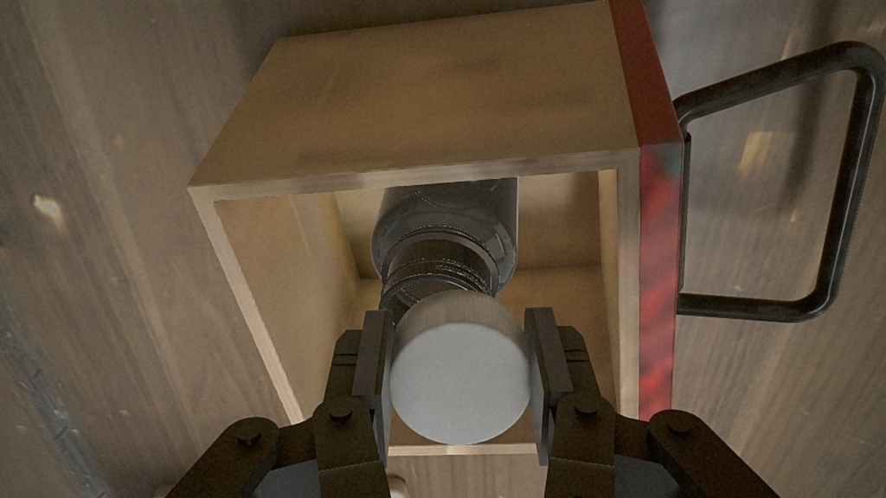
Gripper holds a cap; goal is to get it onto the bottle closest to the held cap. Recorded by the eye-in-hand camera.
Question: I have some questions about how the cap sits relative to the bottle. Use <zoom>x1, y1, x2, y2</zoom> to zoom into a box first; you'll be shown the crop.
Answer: <zoom>290, 218, 570, 498</zoom>
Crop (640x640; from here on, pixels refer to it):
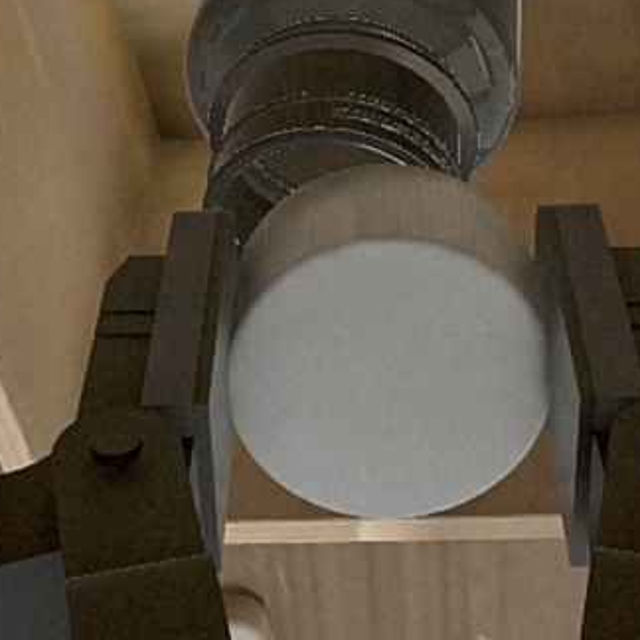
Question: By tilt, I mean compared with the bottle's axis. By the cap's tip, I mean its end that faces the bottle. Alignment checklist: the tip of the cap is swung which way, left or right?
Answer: left
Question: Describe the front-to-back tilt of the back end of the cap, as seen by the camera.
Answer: Leaning toward the camera
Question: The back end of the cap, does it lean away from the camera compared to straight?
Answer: No
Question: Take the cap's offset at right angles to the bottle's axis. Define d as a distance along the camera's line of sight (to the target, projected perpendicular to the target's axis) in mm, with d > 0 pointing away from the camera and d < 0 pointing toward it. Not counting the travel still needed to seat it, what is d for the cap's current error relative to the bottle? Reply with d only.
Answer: -1
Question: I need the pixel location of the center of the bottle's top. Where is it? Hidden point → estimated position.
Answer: (329, 233)
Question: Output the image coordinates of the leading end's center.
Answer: (385, 301)
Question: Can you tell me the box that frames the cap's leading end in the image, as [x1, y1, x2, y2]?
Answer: [232, 163, 537, 430]
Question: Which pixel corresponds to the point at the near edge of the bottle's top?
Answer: (339, 135)
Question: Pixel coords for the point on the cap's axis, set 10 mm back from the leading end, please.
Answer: (387, 344)
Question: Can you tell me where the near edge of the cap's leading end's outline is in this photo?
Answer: (399, 162)
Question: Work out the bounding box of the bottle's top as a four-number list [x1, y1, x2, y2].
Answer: [199, 135, 459, 322]
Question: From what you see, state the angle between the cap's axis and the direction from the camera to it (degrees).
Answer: 30
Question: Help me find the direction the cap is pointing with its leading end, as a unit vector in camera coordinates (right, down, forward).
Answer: [-0.01, -0.37, 0.93]
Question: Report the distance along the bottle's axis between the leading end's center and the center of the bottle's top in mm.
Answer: 11 mm
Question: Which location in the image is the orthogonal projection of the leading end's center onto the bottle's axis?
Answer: (320, 296)
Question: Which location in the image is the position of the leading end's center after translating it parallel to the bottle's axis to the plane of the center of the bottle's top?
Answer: (391, 236)
